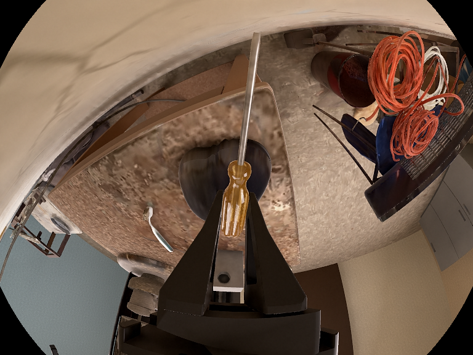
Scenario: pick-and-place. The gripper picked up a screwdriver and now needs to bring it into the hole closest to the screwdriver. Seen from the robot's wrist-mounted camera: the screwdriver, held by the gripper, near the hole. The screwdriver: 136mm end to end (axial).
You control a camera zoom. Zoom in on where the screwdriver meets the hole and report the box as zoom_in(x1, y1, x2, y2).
zoom_in(160, 170, 310, 320)
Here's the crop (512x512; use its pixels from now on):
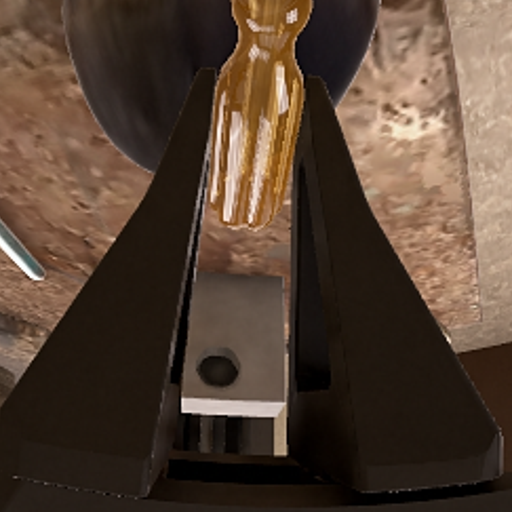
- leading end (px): (244, 209)
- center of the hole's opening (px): (218, 366)
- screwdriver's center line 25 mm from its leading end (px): (253, 141)
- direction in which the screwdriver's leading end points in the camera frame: [-0.09, 0.79, 0.61]
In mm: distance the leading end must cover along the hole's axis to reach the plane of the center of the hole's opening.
Can't tell exactly from this far: roughly 137 to 166 mm. A closer look would settle it.
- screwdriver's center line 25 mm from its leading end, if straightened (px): (254, 148)
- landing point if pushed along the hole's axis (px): (217, 369)
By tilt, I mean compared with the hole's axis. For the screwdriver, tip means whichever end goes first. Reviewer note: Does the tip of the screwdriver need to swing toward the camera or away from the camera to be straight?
The tip needs to swing 4° away from the camera.
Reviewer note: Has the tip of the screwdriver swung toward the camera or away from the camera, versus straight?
The tip has swung 4° toward the camera.
